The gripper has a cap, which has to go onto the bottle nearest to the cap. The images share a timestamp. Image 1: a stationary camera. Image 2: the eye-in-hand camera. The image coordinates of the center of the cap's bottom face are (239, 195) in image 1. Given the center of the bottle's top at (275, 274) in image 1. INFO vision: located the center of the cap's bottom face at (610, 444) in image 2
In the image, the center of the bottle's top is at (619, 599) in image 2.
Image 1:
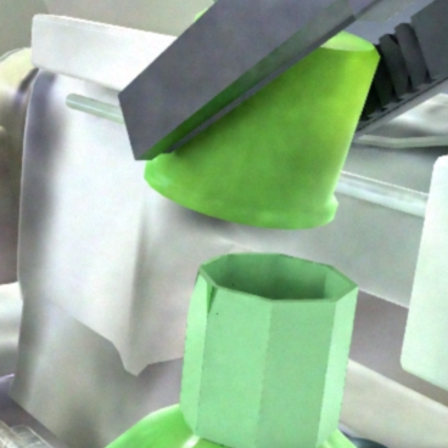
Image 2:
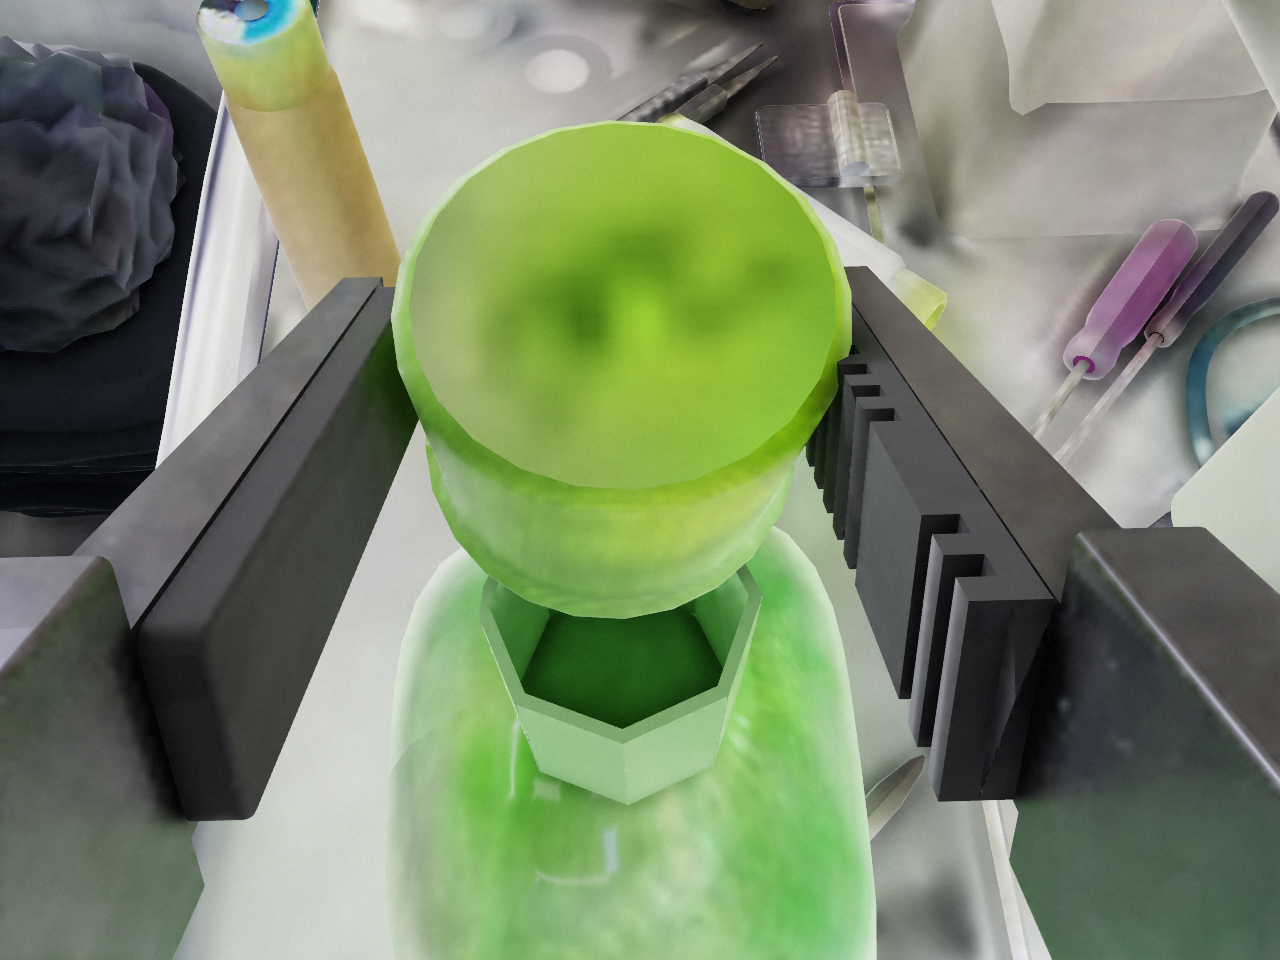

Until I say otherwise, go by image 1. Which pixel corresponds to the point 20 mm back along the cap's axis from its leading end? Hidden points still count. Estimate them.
(261, 94)
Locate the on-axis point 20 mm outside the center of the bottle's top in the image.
(289, 169)
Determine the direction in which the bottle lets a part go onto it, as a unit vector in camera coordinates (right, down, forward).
[-0.12, 0.96, 0.25]
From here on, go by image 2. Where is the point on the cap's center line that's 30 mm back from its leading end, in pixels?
(600, 293)
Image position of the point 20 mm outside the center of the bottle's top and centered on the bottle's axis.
(615, 514)
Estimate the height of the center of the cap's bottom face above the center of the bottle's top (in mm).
12.2 mm
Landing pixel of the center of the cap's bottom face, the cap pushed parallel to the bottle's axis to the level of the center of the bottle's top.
(613, 499)
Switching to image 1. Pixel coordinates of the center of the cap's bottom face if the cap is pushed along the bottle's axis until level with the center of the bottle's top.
(232, 256)
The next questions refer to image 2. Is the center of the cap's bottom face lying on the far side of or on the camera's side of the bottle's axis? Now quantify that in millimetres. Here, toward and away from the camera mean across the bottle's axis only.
Far side, 12.1 mm
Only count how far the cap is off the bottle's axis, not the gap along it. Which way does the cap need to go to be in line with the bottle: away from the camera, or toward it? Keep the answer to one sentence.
It needs to go toward the camera.
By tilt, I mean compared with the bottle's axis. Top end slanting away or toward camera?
toward
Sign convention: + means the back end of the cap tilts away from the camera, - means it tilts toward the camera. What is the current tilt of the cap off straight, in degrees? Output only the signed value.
-9
